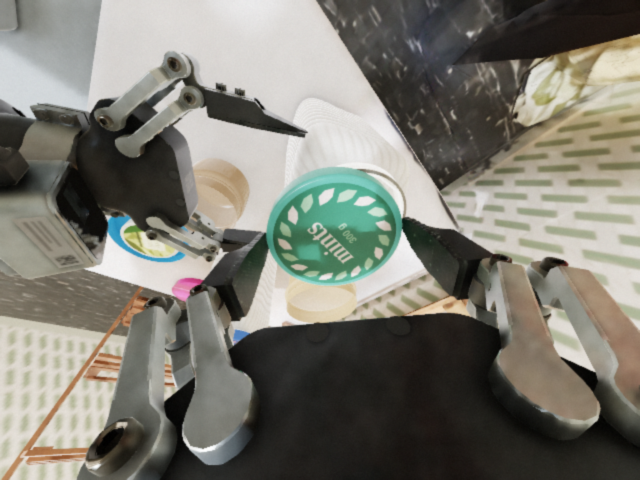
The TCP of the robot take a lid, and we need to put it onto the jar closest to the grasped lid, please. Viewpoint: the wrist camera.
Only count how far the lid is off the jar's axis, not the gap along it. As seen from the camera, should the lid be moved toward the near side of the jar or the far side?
far
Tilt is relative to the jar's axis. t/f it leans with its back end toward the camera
true
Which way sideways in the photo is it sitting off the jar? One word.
left
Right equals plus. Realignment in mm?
15.2 mm
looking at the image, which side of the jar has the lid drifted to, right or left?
left
